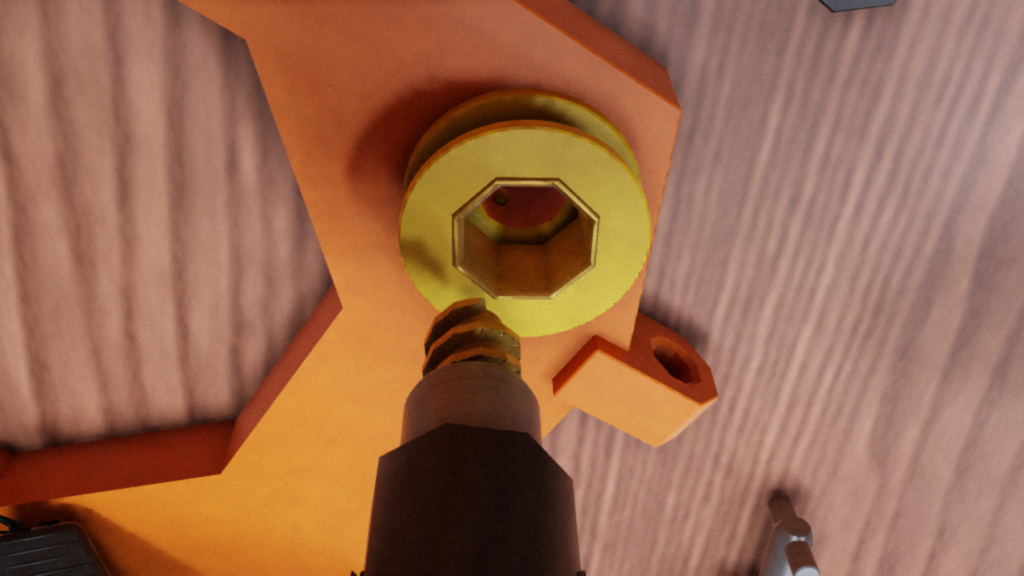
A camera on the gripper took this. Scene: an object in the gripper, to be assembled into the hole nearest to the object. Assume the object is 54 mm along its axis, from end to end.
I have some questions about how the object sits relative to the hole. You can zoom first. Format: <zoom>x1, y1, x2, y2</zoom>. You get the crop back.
<zoom>280, 46, 810, 576</zoom>
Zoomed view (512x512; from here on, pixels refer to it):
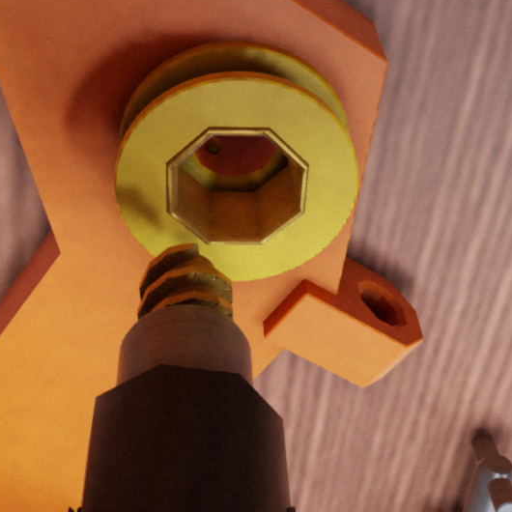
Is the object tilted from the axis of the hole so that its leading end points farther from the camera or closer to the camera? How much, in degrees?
0°
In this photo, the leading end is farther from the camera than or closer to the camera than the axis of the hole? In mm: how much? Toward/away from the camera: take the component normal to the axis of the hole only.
Farther, 6.5 mm
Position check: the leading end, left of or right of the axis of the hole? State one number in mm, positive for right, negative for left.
-7.1
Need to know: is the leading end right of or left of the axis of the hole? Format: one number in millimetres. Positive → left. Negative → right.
7.1
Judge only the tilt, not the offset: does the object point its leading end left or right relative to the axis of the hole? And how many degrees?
0°
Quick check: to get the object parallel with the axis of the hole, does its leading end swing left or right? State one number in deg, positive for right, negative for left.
0
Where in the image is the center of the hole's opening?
(236, 189)
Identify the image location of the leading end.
(186, 274)
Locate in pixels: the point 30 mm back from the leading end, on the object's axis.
(183, 448)
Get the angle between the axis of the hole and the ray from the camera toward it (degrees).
34°
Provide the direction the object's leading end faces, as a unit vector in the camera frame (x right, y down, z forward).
[-0.02, -0.60, 0.80]
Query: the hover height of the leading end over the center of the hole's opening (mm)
10.3 mm
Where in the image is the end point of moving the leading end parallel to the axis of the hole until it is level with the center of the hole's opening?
(187, 229)
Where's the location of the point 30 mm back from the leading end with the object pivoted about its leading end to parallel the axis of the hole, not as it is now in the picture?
(185, 447)
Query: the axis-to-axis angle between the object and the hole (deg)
0°
